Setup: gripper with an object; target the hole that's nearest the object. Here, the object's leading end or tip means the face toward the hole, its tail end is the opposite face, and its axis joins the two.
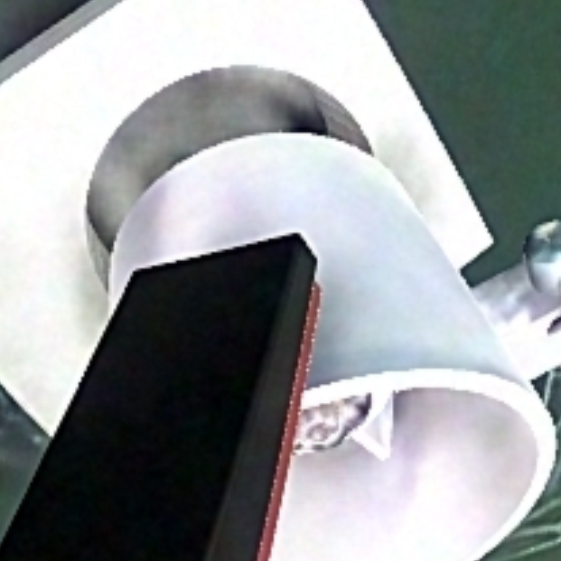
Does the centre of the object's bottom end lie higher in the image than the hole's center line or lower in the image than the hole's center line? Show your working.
Leading end at [267, 270], hole at [239, 216]
Gap along the axis ≈ 10.7 mm
Pushed straight in, it lands at [253, 248]
Its miss has a component of 33.1 px down in the image
Scale that way ≈ 4.92 px/mm
Offset = 33.1 / 4.92 = 6.7 mm
Answer: lower
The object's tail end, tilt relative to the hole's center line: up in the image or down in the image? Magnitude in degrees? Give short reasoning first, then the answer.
Leading end at [267, 270]
50 mm back along its center line: [338, 497]
If it were straight, that would be at [373, 425]
The difference has a component of 75.9 px down in the image
At about 6.13 px/mm, that's 75.9 / 6.13 = 12.4 mm
Its tail end leans asin(12.4 / 50) = 14° that way, so its leading end points up in the image
Answer: down, 14°
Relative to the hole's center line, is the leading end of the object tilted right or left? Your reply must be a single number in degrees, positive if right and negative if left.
3
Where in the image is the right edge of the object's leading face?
[413, 259]
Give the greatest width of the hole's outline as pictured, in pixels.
302 px
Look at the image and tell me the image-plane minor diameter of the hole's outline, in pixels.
277 px
